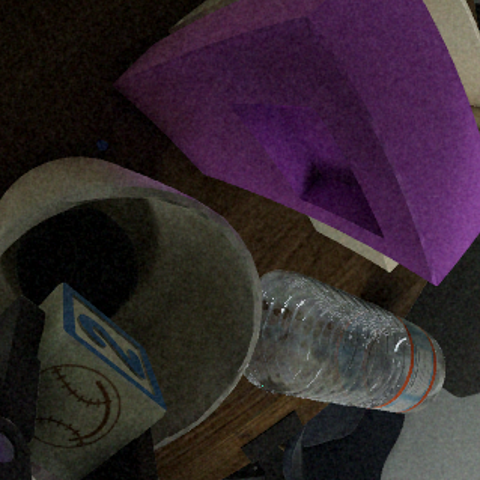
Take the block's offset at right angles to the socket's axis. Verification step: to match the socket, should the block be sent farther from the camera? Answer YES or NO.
YES
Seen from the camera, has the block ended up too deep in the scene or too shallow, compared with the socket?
Too shallow
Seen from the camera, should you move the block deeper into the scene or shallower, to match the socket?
Deeper
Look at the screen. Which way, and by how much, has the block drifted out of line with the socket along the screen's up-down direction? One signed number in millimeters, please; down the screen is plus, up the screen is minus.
-2.9 mm
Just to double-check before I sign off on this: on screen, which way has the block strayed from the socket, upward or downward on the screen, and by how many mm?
Upward, 2.9 mm
